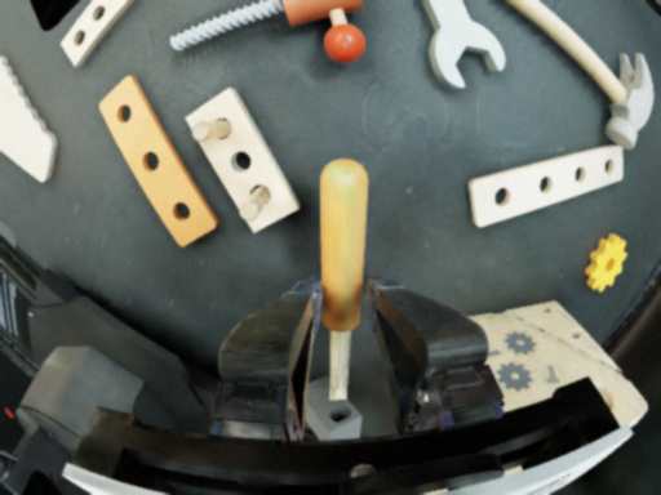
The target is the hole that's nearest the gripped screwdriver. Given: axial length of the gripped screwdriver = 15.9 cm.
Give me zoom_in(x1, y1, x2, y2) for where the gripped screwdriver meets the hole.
zoom_in(280, 320, 410, 450)
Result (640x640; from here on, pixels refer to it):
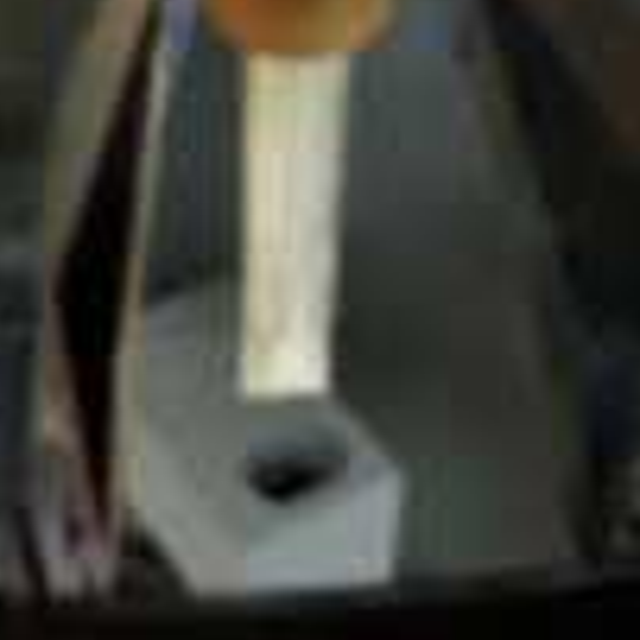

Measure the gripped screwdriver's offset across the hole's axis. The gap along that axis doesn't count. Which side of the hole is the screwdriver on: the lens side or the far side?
the far side

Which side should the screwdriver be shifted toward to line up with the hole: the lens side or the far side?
the lens side

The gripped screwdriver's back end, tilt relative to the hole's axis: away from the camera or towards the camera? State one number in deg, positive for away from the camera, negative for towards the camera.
-5

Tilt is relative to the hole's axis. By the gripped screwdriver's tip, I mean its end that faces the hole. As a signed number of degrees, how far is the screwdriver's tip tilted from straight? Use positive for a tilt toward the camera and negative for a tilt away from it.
-5°

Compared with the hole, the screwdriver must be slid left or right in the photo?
Right

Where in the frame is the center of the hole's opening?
(294, 463)

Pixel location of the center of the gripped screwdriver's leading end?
(284, 386)

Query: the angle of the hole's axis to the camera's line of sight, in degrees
34°

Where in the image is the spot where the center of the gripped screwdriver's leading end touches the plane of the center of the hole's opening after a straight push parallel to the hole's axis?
(284, 429)

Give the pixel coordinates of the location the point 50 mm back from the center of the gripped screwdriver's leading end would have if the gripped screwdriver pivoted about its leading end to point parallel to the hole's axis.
(287, 137)
